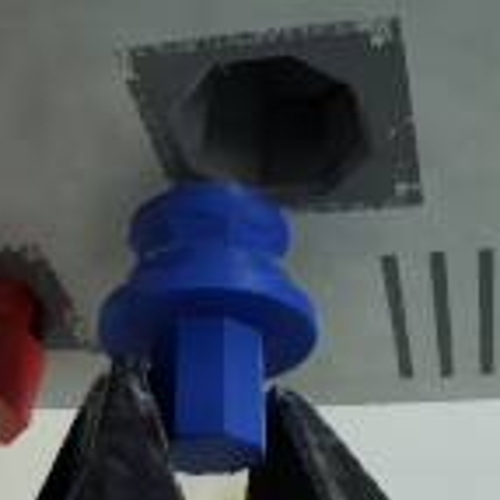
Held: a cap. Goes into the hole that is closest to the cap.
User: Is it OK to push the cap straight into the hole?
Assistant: Not yet. Swing the cap's back end 7 degrees left and 4 degrees toward the camera, pivoting on its leading end. Move the cap 5 mm right and 11 mm toward the camera. Then push it straight in.
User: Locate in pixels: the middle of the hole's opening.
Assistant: [272, 129]
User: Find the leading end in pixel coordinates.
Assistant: [208, 220]
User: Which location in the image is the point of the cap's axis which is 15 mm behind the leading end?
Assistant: [207, 339]
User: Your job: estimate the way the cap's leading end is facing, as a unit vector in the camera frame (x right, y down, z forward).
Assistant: [-0.02, -0.85, 0.52]
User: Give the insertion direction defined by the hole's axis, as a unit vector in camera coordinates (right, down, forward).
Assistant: [0.10, -0.80, 0.59]
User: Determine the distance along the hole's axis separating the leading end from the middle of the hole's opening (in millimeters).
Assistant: 4 mm
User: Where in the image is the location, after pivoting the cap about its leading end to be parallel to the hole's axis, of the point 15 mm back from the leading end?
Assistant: [189, 332]
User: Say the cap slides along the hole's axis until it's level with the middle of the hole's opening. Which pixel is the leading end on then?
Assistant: [213, 191]
